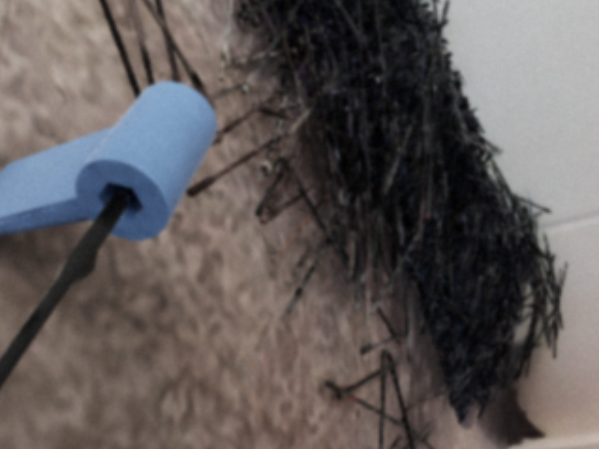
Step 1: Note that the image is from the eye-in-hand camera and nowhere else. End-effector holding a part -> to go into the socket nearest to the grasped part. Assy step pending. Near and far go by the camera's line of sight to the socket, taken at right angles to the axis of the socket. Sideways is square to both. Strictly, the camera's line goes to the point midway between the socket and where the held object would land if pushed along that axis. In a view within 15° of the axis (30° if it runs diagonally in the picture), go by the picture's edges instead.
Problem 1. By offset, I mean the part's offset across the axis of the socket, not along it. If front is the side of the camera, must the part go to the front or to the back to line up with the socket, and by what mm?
To the back, 4 mm.

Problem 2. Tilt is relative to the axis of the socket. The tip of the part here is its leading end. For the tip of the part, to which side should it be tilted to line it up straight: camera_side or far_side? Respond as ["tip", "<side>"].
["tip", "camera_side"]

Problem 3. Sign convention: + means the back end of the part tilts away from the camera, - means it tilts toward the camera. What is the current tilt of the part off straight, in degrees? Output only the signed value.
-4

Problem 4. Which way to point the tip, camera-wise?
Toward the camera.
